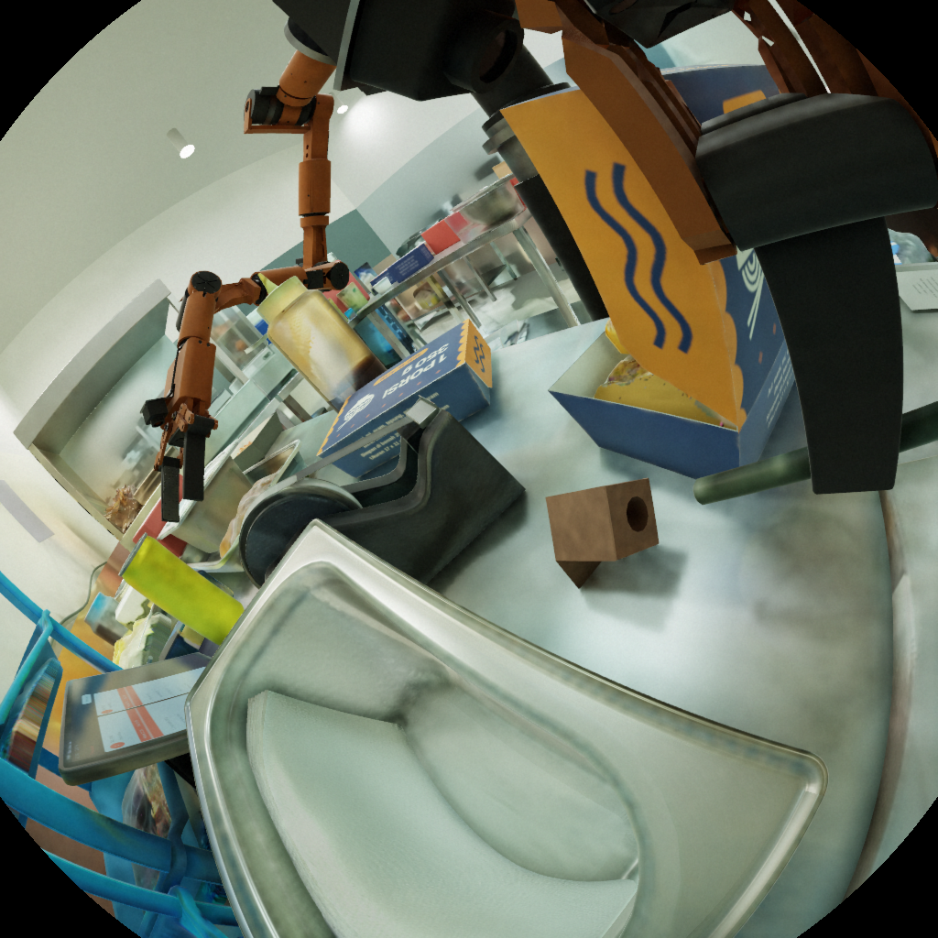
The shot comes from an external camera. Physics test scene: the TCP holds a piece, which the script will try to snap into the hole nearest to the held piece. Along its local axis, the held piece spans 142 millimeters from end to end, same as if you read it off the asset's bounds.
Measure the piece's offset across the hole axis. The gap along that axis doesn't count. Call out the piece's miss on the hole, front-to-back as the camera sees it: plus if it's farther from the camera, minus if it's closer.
-5.7 mm
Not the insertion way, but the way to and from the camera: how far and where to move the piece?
5.7 mm farther from the camera
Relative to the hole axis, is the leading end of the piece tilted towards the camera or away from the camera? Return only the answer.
away
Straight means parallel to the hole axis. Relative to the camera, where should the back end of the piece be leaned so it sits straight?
Away from the camera
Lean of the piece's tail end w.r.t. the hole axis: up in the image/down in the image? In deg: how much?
up, 3.5°
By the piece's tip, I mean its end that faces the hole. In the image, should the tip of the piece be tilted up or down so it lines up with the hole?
up
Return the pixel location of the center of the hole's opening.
(637, 514)
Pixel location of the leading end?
(698, 492)
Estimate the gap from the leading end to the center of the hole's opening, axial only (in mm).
29.6 mm
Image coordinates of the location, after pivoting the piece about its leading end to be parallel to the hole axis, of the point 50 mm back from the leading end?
(856, 461)
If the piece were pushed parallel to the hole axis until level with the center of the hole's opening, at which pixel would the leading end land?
(626, 503)
